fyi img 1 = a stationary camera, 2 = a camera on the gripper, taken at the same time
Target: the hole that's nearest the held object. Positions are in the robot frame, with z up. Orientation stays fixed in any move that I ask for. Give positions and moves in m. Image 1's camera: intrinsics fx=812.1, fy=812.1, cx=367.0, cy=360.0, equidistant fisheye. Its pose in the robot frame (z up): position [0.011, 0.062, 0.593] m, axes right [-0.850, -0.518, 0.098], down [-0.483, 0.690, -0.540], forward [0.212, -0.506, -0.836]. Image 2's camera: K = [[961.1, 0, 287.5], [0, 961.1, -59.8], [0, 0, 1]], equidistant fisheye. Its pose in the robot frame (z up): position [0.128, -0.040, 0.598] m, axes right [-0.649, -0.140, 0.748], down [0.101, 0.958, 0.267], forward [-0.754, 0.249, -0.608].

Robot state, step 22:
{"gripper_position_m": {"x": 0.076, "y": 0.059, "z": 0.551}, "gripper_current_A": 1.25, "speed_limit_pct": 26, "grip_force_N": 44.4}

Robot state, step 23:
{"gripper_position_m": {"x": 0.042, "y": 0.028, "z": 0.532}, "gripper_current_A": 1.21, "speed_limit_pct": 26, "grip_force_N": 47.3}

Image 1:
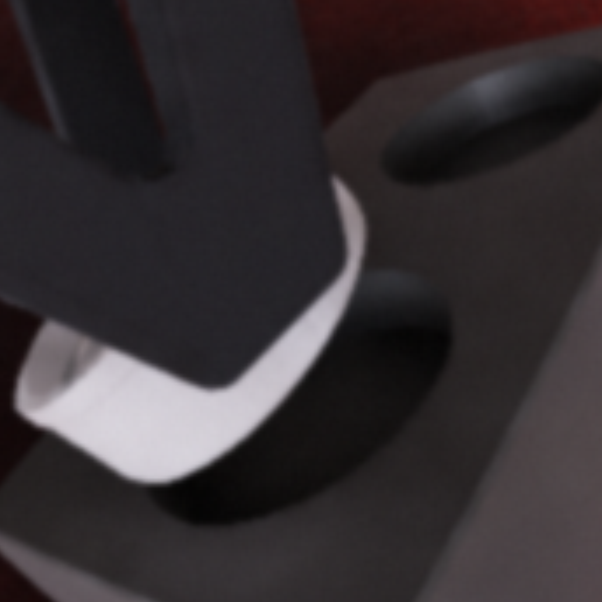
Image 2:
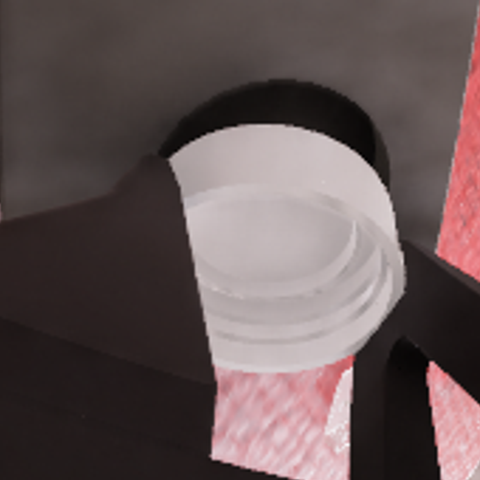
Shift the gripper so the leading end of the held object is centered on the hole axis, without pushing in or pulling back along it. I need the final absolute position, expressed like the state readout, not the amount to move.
{"x": 0.041, "y": 0.028, "z": 0.533}
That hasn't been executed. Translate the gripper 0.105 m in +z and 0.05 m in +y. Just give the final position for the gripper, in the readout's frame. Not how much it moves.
{"x": 0.042, "y": 0.078, "z": 0.637}
